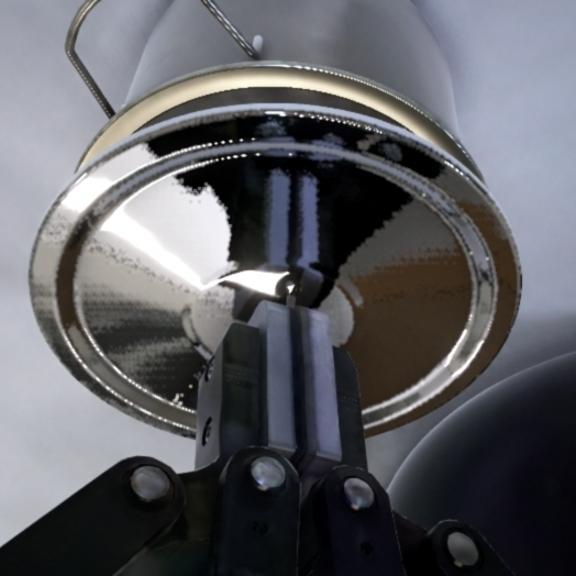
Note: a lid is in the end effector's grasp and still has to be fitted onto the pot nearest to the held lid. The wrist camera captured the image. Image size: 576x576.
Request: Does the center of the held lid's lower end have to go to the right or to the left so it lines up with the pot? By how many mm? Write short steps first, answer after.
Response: Leading end at (274,310), pot at (277,265)
Gap along the axis ≈ 19.7 mm
Pushed straight on, it lands at (280,250)
Its miss has a component of 1.2 px to the right
Scale that way ≈ 4.37 px/mm
Offset = 1.2 / 4.37 = 0.3 mm
Final answer: Left, 0.3 mm

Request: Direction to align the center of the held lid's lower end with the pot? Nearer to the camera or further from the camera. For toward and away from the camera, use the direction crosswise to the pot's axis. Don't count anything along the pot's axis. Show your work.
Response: Leading end at (274,310), pot at (277,265)
Gap along the axis ≈ 19.7 mm
Pushed straight on, it lands at (280,250)
Its miss has a component of 15.4 px nearer to the camera
Scale that way ≈ 3.33 px/mm
Offset = 15.4 / 3.33 = 4.6 mm
Final answer: Further

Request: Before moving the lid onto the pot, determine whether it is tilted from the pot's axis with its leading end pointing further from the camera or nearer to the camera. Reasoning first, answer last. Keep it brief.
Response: Leading end at (274,310)
10 mm back along its center line: (274,347)
If it were straight, that would be at (271,345)
The difference has a component of 1.7 px further from the camera
At about 3.37 px/mm, that's 1.7 / 3.37 = 0.5 mm
Its tail end leans asin(0.5 / 10) = 3° that way, so its leading end points nearer to the camera
Final answer: Nearer

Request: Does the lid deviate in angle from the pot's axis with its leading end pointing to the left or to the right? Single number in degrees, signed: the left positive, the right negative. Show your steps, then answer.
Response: Leading end at (274,310)
10 mm back along its center line: (274,347)
If it were straight, that would be at (271,345)
The difference has a component of 3.2 px to the right
At about 4.95 px/mm, that's 3.2 / 4.95 = 0.6 mm
Its tail end leans asin(0.6 / 10) = 3° that way, so its leading end points to the left
Final answer: 3

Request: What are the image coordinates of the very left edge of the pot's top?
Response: (63,243)

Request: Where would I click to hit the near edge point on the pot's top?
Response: (297,63)

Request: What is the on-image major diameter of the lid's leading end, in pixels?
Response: 488 px

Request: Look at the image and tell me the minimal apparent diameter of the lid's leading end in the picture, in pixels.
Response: 338 px

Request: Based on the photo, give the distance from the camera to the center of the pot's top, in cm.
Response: 18.7 cm

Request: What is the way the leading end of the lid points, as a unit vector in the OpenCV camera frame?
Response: [0.01, -0.77, 0.64]
